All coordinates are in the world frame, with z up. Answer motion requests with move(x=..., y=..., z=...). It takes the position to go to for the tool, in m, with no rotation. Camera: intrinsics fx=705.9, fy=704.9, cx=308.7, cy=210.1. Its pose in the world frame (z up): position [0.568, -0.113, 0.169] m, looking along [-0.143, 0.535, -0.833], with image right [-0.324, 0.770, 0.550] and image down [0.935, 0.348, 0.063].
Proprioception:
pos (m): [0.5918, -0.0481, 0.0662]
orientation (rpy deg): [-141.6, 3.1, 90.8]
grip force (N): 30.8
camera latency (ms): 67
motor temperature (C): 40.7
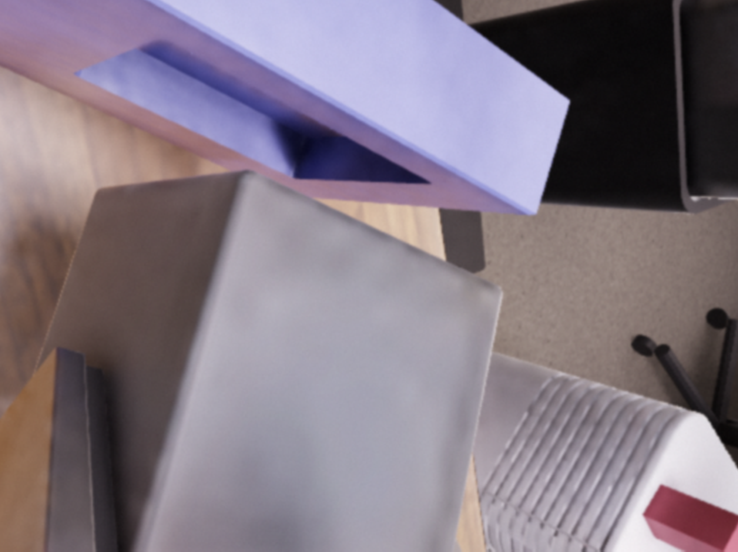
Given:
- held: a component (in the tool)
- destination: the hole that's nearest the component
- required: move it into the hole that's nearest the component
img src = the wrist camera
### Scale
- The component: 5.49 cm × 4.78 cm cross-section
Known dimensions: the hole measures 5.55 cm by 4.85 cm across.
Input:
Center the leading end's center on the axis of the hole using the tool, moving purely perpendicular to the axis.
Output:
move(x=0.5918, y=-0.0560, z=0.0491)
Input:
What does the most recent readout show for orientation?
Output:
[-141.6, 3.1, 90.8]
